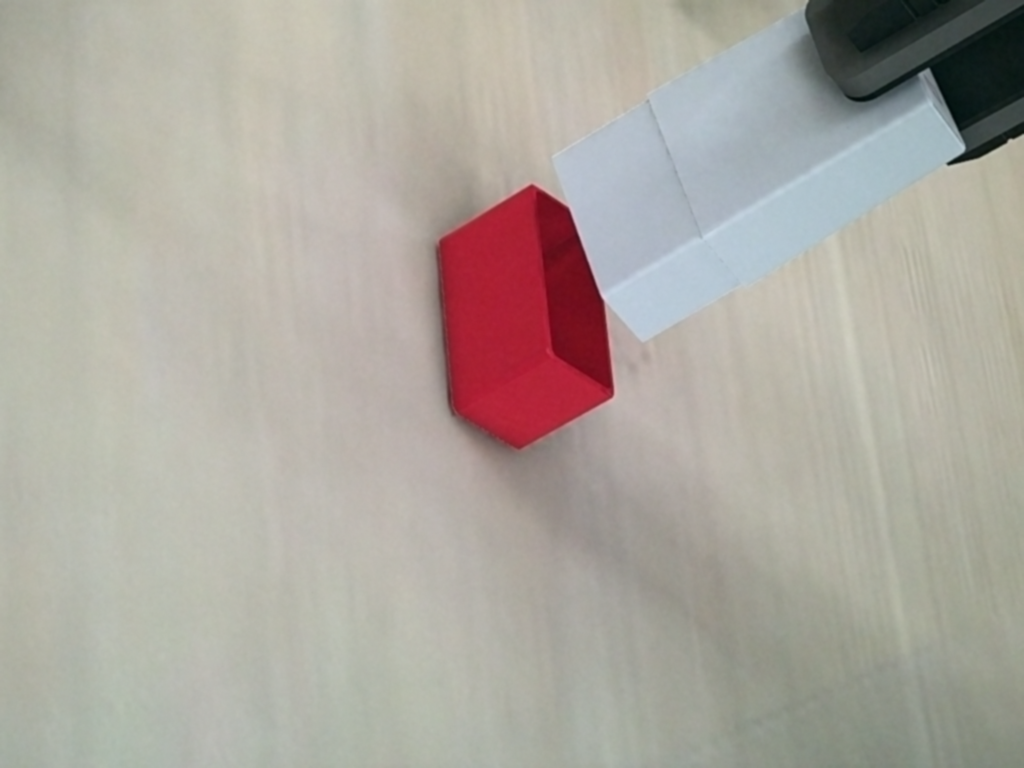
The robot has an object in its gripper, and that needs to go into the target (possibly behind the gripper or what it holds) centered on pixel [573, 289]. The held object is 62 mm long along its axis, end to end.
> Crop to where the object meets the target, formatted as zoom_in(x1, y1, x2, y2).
zoom_in(450, 40, 930, 520)
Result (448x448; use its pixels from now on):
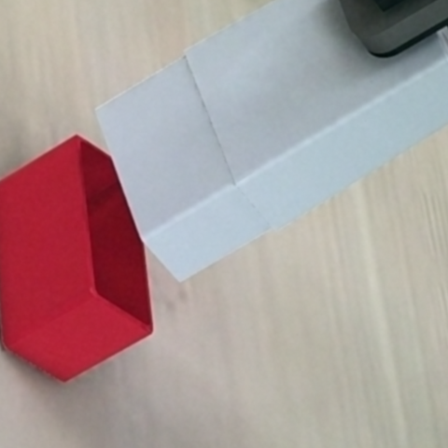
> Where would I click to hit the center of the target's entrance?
(114,232)
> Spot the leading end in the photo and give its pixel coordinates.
(136,195)
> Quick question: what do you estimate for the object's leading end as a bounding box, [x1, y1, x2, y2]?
[93, 107, 180, 284]
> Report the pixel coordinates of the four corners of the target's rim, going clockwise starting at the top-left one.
(78,137), (134,174), (151,328), (94,293)
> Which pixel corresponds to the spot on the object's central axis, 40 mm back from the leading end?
(328,81)
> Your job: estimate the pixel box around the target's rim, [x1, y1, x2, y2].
[78, 137, 151, 328]
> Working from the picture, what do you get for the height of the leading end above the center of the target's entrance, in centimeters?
1.0 cm
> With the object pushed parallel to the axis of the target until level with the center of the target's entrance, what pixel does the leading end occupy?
(96,218)
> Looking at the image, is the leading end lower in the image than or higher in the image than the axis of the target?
Higher
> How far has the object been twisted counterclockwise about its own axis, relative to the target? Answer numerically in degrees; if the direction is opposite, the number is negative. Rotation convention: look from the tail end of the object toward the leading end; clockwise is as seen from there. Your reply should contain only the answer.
-1
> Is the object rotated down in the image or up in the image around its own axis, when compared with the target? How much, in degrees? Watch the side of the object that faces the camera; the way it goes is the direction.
Up, 1°
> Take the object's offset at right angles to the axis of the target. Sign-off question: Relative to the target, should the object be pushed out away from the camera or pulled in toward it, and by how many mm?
Out away from the camera, 4 mm
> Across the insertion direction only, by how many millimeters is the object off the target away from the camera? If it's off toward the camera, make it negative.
-4 mm
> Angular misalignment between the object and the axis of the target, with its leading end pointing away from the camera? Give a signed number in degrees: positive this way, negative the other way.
-17
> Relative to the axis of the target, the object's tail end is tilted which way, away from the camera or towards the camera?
Away
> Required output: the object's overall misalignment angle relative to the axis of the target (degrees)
17°
